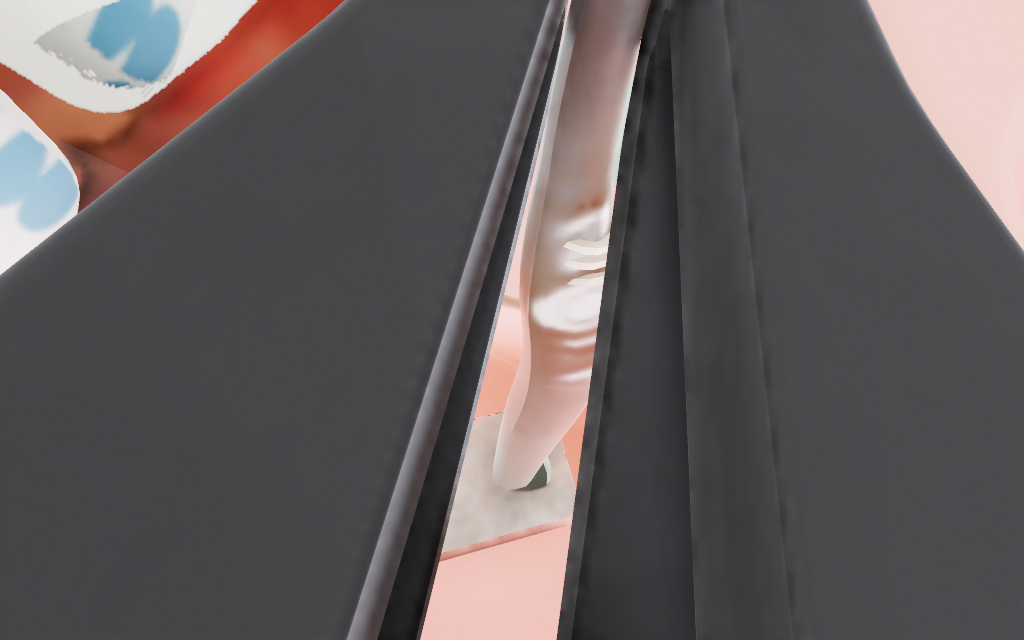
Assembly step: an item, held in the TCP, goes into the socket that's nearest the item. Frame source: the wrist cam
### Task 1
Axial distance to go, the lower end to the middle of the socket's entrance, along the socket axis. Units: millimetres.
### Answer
Hard to tell when looking along the axis: roughly 0 to 15 mm. A side view would settle it.
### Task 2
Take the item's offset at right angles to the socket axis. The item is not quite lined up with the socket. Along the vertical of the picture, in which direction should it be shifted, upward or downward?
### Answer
Upward
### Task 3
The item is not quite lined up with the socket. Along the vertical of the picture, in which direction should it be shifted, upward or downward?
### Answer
Upward
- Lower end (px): [512, 472]
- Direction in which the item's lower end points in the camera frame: [-0.07, 0.36, 0.93]
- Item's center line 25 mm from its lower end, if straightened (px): [517, 454]
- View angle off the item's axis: 12°
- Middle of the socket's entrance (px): [526, 469]
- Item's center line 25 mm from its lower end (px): [521, 444]
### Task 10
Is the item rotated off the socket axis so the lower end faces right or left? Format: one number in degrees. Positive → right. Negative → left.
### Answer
-1
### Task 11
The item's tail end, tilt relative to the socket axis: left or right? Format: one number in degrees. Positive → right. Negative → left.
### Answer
1
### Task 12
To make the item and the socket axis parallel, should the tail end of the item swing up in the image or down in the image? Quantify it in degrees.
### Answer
4° down
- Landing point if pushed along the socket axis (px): [511, 476]
